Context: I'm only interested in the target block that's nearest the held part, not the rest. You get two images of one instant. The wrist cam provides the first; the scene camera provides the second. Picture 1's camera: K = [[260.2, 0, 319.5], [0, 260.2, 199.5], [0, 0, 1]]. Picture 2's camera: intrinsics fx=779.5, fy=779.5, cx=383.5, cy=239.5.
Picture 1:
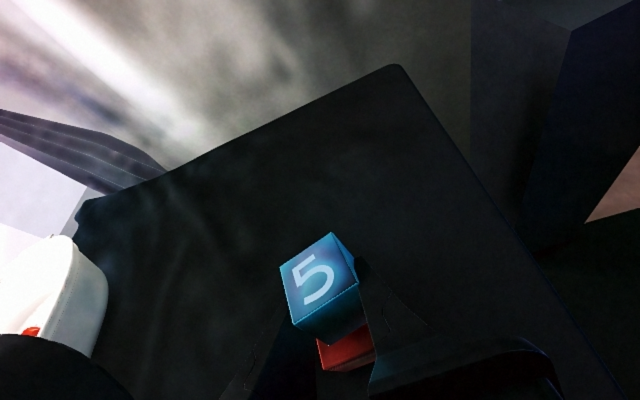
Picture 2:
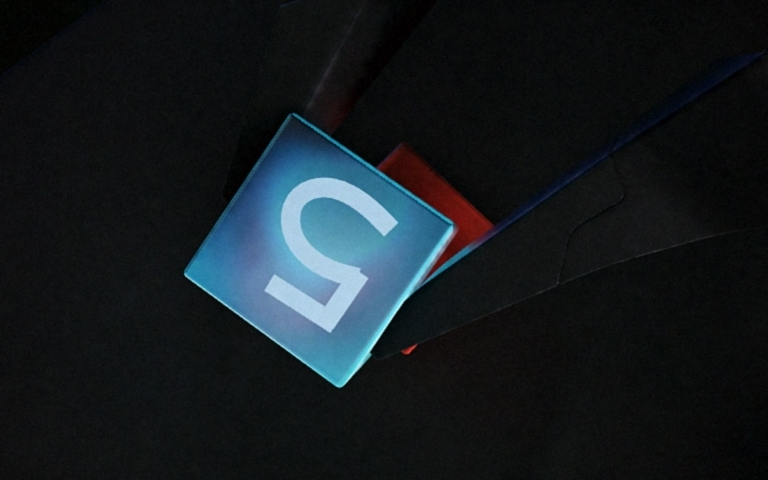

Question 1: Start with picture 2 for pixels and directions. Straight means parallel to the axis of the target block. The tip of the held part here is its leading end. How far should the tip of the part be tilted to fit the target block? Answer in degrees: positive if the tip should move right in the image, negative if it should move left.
-5°
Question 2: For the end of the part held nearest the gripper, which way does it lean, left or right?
left
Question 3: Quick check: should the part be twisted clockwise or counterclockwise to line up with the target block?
clockwise
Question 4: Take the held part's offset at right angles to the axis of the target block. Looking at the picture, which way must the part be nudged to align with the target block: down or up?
Up
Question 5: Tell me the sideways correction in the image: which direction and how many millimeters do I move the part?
Right, 10.4 mm
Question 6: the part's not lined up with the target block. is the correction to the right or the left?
to the right
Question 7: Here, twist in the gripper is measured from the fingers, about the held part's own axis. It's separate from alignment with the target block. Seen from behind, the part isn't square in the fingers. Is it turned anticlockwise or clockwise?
anticlockwise
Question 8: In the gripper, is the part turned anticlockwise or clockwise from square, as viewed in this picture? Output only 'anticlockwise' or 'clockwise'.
anticlockwise
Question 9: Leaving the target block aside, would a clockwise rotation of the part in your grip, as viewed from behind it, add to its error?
No
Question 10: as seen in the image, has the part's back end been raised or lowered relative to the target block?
it's been lowered.
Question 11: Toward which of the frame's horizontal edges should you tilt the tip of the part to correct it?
Toward the bottom edge
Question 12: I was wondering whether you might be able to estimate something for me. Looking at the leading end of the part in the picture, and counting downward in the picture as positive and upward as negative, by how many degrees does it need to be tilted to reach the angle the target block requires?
+8°
